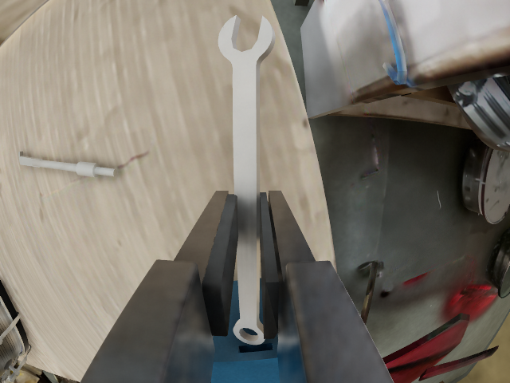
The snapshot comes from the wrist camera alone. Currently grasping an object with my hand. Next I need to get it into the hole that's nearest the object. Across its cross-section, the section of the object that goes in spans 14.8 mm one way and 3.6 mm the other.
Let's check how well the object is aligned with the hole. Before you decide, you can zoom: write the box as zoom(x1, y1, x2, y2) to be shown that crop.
zoom(200, 233, 350, 383)
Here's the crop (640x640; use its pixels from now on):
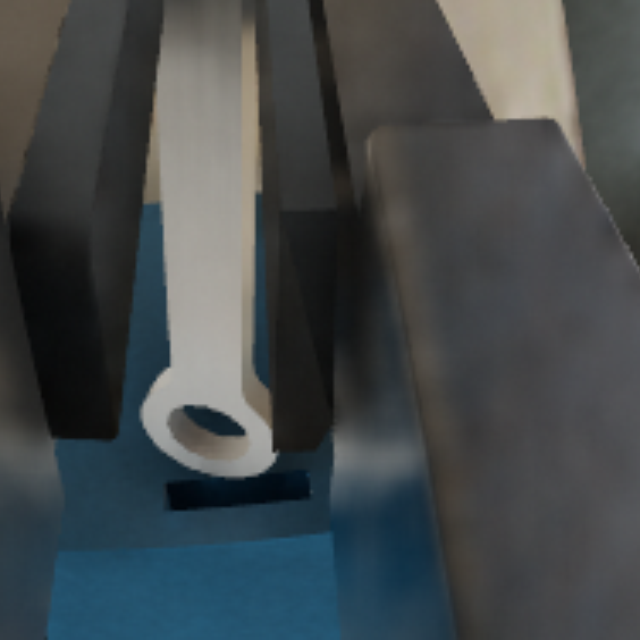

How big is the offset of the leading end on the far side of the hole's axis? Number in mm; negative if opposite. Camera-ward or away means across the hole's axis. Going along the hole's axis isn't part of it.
+4

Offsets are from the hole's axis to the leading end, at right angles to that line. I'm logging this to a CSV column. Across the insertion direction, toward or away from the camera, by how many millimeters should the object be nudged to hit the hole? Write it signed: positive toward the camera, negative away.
4

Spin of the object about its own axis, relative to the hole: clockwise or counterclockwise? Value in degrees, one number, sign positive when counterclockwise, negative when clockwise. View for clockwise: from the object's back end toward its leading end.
-20.7

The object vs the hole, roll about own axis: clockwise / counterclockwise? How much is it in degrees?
clockwise, 20.7°

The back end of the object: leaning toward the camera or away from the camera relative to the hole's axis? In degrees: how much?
toward, 3.6°

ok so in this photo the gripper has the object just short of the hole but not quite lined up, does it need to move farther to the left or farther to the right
farther to the right

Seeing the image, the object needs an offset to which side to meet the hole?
The right

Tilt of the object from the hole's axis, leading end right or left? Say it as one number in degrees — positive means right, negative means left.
-5.2

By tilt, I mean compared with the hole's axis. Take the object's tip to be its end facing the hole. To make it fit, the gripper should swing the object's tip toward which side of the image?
Right

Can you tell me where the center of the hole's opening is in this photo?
[236, 491]

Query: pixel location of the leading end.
[215, 462]

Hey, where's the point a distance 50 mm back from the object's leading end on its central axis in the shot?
[203, 81]

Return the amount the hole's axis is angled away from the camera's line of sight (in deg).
38.8°

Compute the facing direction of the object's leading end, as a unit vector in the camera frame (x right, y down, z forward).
[0.01, 0.96, 0.27]

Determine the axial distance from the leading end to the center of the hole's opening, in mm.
1 mm

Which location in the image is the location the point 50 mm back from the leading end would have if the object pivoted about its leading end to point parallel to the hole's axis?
[144, 69]

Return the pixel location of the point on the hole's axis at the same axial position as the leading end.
[235, 483]
